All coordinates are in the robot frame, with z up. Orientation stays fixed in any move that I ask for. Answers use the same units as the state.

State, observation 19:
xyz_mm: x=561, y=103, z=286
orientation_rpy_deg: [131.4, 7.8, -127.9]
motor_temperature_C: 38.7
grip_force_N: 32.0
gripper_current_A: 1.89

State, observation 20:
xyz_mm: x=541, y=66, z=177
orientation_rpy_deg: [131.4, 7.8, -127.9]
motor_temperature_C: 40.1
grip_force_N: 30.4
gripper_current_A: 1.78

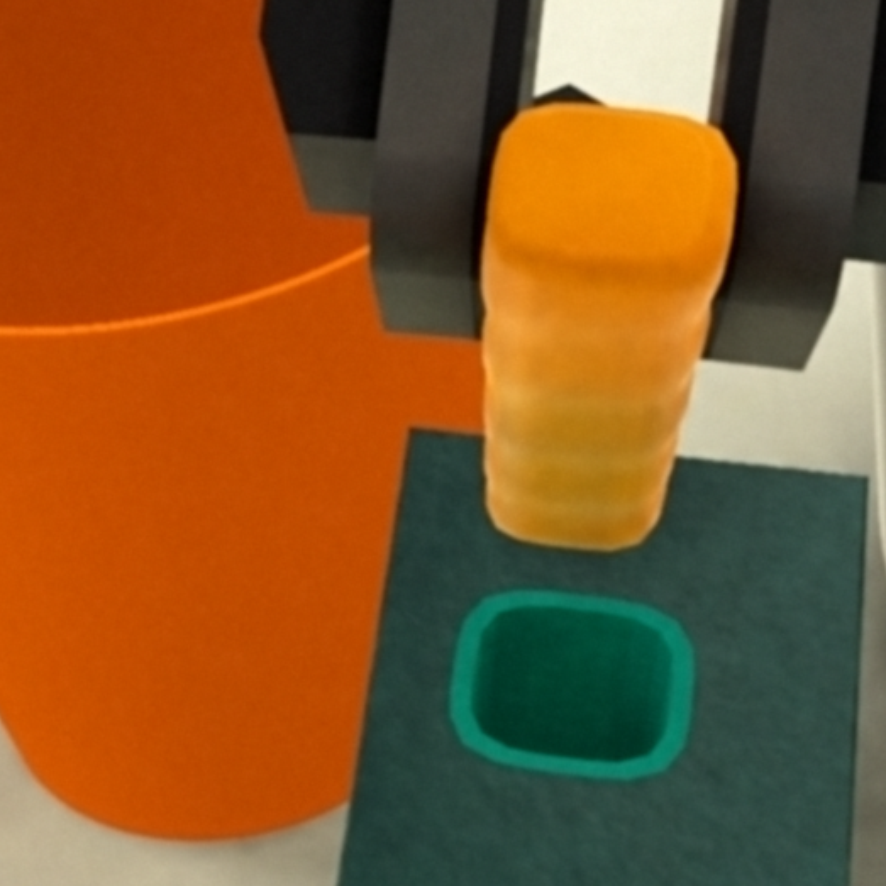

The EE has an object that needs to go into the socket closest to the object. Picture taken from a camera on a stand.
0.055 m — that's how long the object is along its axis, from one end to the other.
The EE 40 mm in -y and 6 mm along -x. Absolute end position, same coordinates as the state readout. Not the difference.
x=535, y=26, z=177

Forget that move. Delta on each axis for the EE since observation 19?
x=-20, y=-37, z=-109
